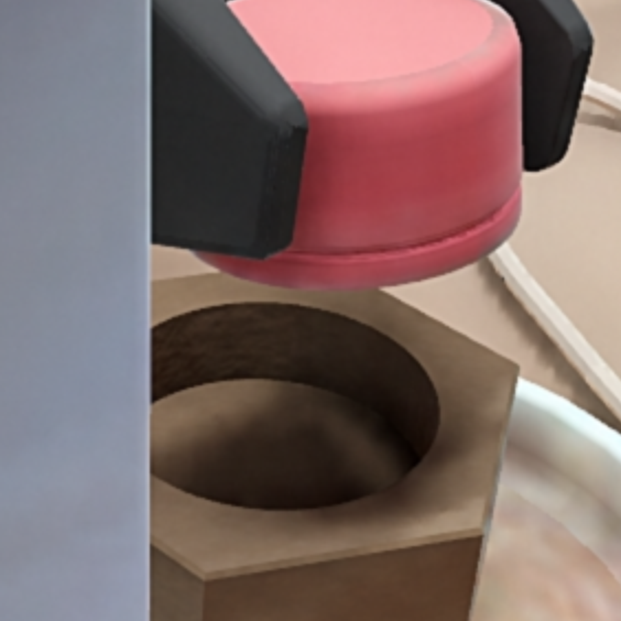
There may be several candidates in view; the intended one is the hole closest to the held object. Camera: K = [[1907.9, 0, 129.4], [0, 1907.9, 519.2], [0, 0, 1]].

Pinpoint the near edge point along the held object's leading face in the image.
[339, 292]

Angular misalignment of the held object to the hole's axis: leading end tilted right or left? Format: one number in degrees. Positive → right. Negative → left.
6.5

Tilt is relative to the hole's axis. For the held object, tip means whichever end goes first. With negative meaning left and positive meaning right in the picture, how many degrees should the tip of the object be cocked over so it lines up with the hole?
-6.5°

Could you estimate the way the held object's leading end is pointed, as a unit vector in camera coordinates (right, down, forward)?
[0.08, 0.83, 0.55]

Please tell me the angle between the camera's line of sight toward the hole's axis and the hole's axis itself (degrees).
52.3°

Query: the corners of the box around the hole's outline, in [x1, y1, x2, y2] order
[102, 302, 440, 510]

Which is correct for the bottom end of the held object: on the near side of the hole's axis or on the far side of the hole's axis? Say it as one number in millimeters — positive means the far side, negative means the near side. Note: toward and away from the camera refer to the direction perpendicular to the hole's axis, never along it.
-3

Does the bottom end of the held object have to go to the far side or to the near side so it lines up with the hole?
Far side

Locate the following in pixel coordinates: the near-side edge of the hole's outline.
[258, 509]

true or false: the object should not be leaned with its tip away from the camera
false

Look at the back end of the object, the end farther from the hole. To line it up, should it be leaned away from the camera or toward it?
Toward it

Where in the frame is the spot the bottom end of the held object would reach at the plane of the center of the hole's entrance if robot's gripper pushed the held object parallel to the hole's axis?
[325, 424]

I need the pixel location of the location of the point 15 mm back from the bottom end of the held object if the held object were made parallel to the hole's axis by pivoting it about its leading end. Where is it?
[361, 70]

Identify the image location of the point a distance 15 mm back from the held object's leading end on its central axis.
[343, 61]

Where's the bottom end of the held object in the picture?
[346, 215]

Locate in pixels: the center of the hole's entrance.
[270, 399]
